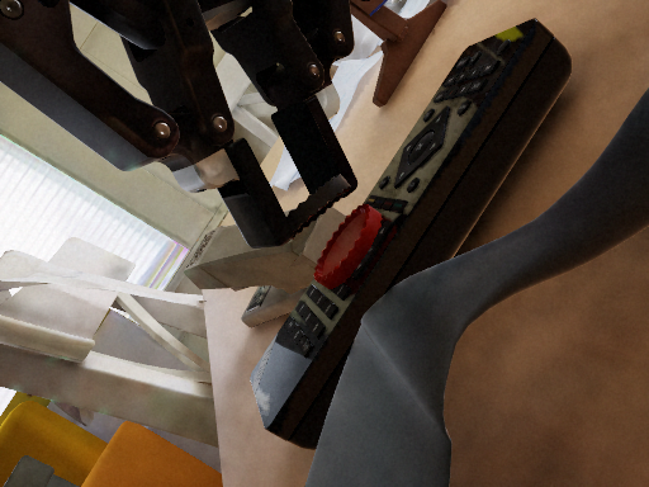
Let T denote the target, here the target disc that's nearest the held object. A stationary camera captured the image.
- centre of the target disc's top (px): (340, 241)
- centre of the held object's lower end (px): (316, 217)
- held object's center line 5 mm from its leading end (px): (307, 206)
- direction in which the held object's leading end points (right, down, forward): [0.63, 0.77, -0.02]
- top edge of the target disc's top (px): (366, 202)
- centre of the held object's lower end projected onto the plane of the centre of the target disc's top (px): (342, 234)

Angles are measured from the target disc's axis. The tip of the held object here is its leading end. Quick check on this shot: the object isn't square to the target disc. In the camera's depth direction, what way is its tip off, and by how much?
Toward the camera, 16°

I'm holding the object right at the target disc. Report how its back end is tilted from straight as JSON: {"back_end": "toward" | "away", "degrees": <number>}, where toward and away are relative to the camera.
{"back_end": "away", "degrees": 16}

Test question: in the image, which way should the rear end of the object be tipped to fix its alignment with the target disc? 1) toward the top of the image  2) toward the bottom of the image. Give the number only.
2

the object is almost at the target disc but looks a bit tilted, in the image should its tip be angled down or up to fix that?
its tip should be angled up.
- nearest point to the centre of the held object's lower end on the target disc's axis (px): (314, 224)
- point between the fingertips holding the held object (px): (307, 218)

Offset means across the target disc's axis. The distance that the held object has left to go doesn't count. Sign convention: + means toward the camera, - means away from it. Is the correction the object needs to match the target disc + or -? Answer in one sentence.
The correction is +.
